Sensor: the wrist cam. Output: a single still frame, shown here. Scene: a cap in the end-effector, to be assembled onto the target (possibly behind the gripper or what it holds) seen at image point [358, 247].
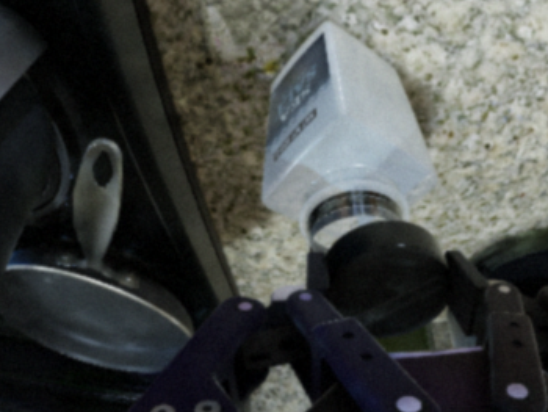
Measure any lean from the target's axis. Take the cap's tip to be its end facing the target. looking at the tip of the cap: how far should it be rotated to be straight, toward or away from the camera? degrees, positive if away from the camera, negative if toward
-13°
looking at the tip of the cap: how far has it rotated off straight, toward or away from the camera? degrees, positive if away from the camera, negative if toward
+13°
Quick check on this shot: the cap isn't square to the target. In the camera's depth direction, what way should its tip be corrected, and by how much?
Toward the camera, 13°
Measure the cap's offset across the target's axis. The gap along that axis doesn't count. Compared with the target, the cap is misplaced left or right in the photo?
Right
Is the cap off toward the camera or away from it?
toward
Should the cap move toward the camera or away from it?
away
